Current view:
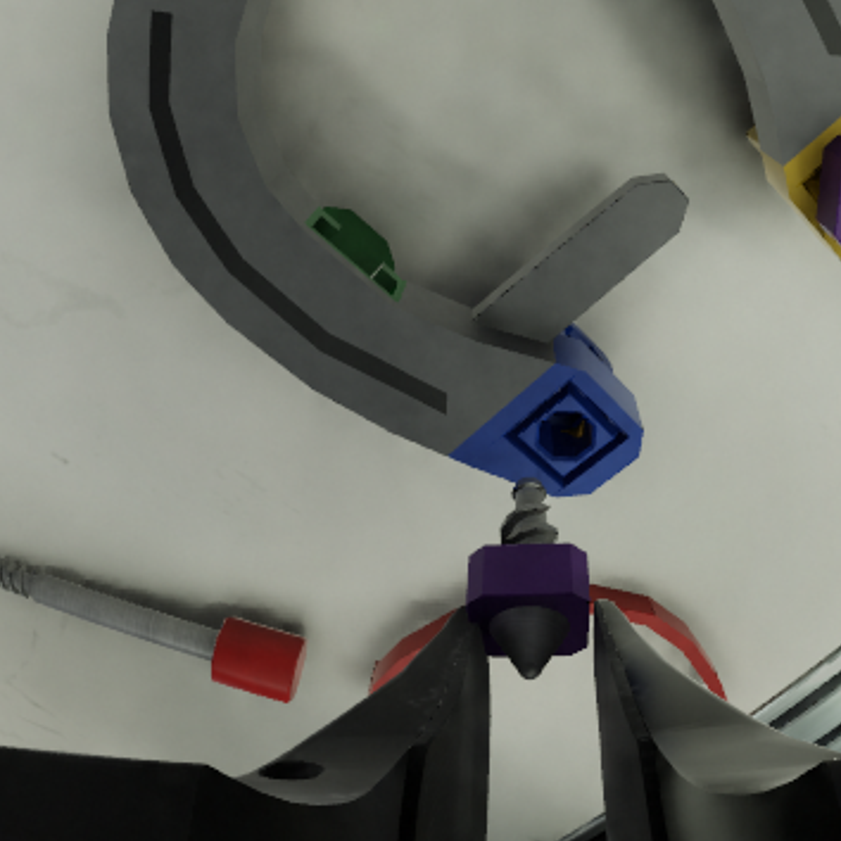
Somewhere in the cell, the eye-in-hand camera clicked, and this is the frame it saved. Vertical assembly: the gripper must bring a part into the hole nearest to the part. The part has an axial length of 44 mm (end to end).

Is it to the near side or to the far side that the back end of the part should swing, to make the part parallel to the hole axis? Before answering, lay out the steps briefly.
If it were straight, the part would be seen about 36° from end-on
It's seen about 48° from end-on
Its back end leans 48 - 36 = 12° to the far side, so its leading end points to the near side
Answer: Near side
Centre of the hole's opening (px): (565, 436)
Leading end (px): (528, 484)
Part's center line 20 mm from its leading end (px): (529, 563)
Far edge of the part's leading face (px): (529, 494)
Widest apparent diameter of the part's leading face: 31 px
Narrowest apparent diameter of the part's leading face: 20 px
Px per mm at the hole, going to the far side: 3.8
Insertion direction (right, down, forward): [0.01, -0.57, 0.82]
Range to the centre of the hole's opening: 17.4 cm
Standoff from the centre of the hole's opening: 18.2 mm
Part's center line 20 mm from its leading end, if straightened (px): (530, 547)
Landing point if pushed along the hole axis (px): (527, 436)
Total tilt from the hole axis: 12°
